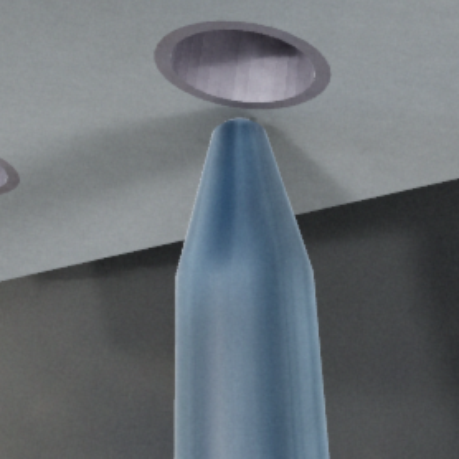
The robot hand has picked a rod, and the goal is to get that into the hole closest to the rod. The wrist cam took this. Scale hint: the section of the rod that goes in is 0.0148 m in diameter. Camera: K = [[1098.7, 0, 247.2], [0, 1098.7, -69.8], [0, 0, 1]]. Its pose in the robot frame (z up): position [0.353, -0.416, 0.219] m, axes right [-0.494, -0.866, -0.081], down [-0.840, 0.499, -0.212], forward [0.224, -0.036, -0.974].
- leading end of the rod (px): [238, 128]
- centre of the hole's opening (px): [242, 67]
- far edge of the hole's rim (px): [237, 101]
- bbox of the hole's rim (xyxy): [169, 29, 315, 102]
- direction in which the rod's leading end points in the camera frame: [-0.04, -0.72, 0.69]
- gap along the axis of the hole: 1.9 mm
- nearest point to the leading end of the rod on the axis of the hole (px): [239, 83]
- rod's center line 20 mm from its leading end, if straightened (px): [216, 294]
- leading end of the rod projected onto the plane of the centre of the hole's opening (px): [240, 113]
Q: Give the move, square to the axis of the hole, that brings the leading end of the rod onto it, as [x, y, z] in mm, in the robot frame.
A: [3.4, -3.2, 10.4]
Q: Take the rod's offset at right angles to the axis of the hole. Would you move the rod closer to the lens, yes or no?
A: Yes
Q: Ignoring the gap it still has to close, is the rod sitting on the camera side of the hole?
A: No
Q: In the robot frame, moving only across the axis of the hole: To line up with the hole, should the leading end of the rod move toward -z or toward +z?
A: +z
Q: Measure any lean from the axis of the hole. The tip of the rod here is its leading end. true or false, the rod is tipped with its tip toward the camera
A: false
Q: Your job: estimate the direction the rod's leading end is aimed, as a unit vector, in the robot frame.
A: [0.78, -0.35, -0.52]
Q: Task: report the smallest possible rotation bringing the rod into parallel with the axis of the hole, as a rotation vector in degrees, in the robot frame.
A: [-7, -4, -8]
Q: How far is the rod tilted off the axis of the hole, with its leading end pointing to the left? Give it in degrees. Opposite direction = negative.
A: 8
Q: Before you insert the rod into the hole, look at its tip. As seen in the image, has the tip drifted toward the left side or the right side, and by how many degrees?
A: The left side, 8 degrees
